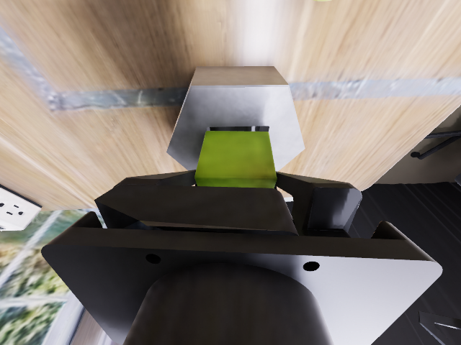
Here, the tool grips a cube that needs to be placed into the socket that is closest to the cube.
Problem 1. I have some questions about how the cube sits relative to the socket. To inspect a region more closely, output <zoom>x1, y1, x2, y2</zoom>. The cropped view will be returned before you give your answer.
<zoom>160, 60, 300, 200</zoom>
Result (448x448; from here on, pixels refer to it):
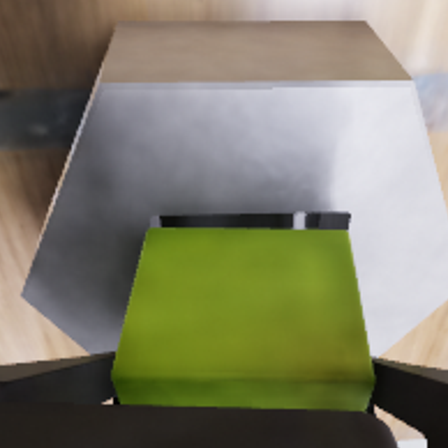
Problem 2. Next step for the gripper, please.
Swing the cube's rear end 6° right, pivoting on its leading end. Move the cube 0.06 cm right. Then push it straight in.
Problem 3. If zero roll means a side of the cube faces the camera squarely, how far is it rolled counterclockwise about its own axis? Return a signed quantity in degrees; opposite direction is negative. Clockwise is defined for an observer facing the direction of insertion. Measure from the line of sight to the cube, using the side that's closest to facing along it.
1
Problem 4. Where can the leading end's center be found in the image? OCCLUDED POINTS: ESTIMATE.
(246, 299)
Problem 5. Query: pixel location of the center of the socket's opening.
(247, 291)
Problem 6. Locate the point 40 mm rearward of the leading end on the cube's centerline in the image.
(242, 401)
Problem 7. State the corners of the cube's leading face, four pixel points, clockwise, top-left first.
(146, 224), (350, 227), (323, 357), (168, 353)
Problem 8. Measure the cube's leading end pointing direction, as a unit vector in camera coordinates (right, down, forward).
[0.05, -0.77, 0.63]
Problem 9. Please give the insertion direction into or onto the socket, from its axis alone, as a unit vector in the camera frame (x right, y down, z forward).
[-0.05, -0.75, 0.66]
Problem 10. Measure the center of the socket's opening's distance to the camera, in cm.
16.5 cm
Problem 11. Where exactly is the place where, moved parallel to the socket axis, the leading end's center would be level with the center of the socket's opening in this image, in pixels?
(245, 292)
